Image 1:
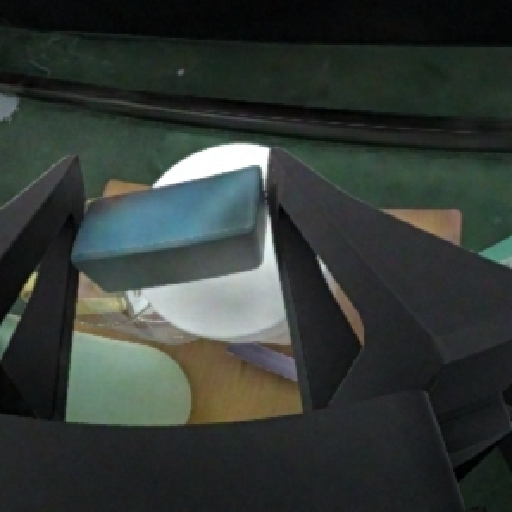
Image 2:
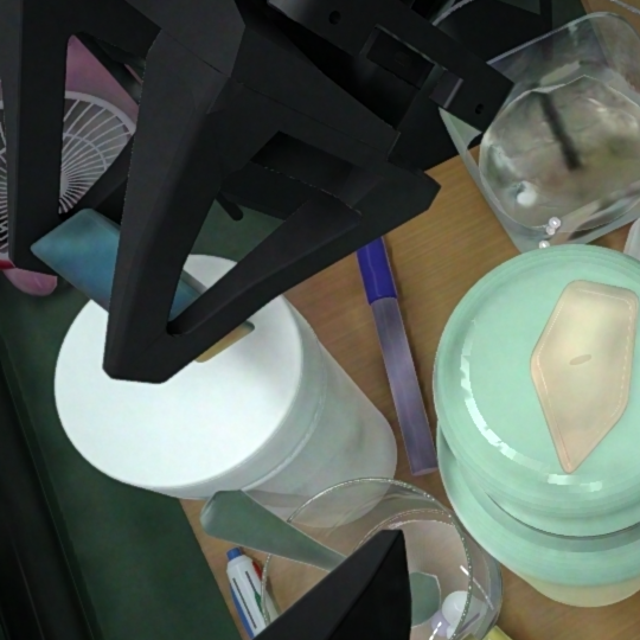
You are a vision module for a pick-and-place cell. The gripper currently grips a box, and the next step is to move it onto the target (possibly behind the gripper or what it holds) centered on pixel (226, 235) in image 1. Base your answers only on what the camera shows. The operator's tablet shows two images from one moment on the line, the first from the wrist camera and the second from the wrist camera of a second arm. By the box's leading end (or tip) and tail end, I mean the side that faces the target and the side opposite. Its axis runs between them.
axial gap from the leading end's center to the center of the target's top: 33.3 mm
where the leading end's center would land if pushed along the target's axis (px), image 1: (218, 276)

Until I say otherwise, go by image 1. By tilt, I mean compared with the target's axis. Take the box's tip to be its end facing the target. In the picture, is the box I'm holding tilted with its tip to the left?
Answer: Yes

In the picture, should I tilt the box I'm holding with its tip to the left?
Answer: No

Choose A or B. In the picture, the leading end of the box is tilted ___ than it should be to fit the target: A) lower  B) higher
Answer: A
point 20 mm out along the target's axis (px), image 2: (147, 347)
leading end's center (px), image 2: (176, 305)
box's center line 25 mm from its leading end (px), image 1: (165, 216)
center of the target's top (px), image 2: (178, 366)
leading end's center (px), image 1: (187, 254)
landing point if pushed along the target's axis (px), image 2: (223, 340)

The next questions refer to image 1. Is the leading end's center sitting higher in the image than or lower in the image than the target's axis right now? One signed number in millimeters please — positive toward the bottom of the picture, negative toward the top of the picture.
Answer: 14.0

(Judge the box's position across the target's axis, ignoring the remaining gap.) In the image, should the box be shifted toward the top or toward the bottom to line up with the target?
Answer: Toward the top
